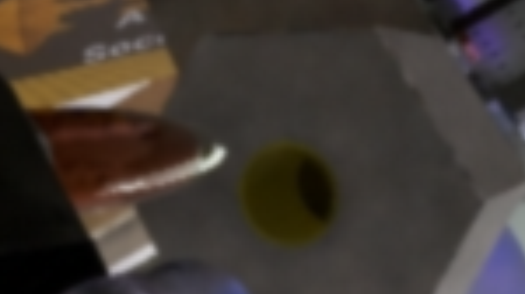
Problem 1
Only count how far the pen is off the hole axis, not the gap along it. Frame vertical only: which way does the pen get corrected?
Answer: Toward the bottom

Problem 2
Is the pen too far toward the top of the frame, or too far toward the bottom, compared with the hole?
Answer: Too far toward the top

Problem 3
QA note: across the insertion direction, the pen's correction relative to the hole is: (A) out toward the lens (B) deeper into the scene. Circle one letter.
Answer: A

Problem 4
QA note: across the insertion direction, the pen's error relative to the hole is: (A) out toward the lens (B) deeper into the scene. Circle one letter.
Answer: B
